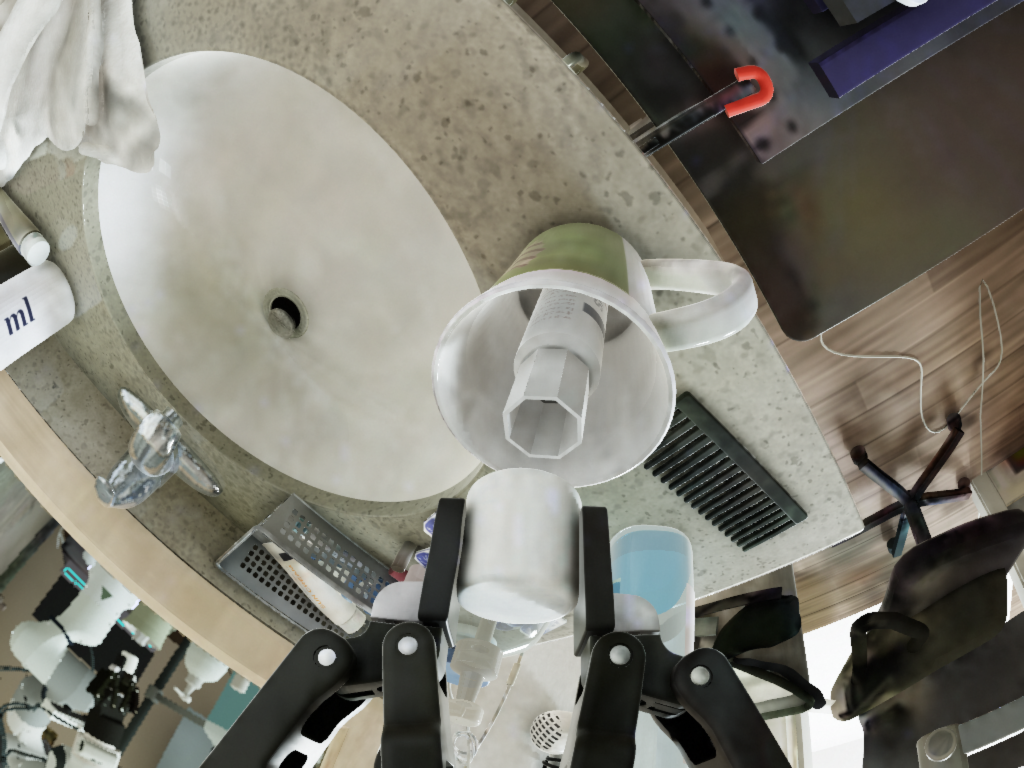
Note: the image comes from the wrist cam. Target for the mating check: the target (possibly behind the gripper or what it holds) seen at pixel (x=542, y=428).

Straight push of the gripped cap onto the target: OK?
No. Swing the gripped cap's back end 8° left and 6° towards the camera, pivoting on its leading end. Move the gripped cap 3.9 mm towards the camera. Then slide it straight on.
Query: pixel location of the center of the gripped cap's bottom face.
(524, 500)
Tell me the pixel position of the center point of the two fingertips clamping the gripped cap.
(521, 518)
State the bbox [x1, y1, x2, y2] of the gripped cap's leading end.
[468, 464, 580, 529]
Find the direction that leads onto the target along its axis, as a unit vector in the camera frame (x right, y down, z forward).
[0.20, -0.55, 0.81]
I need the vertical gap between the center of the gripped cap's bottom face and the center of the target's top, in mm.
30.4
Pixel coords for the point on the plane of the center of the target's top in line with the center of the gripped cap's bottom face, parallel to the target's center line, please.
(540, 436)
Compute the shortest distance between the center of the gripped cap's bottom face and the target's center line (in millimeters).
3.9
